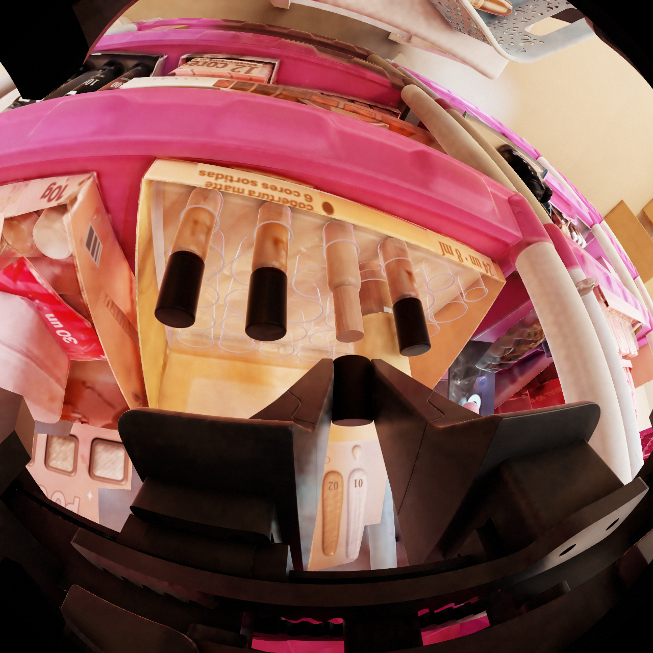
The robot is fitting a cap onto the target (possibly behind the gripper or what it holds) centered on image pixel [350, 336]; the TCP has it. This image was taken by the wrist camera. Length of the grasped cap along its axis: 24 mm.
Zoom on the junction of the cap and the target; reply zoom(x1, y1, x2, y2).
zoom(260, 320, 400, 460)
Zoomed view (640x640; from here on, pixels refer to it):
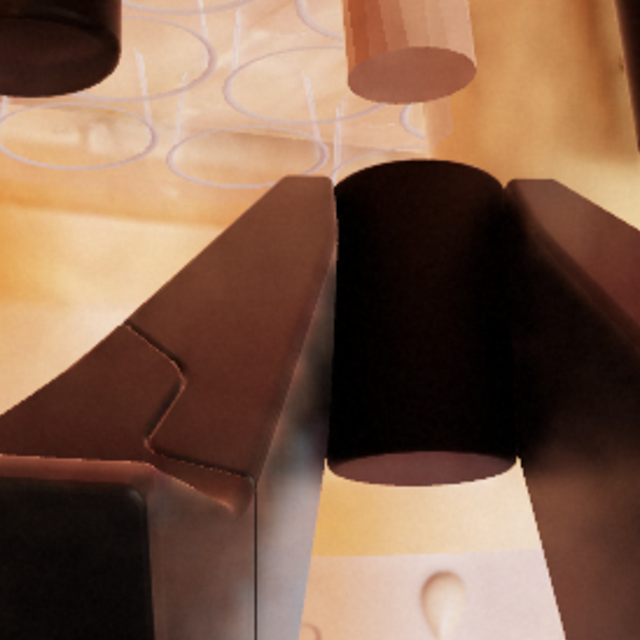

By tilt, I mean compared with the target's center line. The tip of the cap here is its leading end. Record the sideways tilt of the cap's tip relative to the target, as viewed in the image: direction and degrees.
Right, 4°

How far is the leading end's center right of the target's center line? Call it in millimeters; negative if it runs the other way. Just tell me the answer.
-0.5

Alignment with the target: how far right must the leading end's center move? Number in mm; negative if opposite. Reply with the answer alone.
0.5

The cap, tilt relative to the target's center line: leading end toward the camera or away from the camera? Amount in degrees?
Away, 3 degrees

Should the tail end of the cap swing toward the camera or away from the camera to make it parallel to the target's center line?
Away

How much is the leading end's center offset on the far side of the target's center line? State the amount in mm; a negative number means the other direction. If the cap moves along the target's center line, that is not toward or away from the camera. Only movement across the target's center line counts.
3.0

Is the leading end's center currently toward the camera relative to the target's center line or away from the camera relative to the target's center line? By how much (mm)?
Away, 3.0 mm

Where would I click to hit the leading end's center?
[417, 193]

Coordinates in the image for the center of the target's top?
[411, 76]

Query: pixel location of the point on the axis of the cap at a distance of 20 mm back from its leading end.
[422, 425]

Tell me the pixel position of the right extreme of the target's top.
[476, 69]

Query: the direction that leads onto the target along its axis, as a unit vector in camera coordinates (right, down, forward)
[-0.06, -0.88, 0.47]

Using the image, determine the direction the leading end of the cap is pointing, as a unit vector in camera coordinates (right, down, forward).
[0.01, -0.86, 0.51]

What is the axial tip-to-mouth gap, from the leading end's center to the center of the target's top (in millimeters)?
9.4 mm

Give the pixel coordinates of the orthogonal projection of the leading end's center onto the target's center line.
[422, 179]

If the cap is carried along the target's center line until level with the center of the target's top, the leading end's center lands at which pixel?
[407, 92]

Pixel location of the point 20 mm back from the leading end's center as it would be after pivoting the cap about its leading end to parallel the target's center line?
[439, 427]

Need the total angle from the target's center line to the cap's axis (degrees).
5 degrees
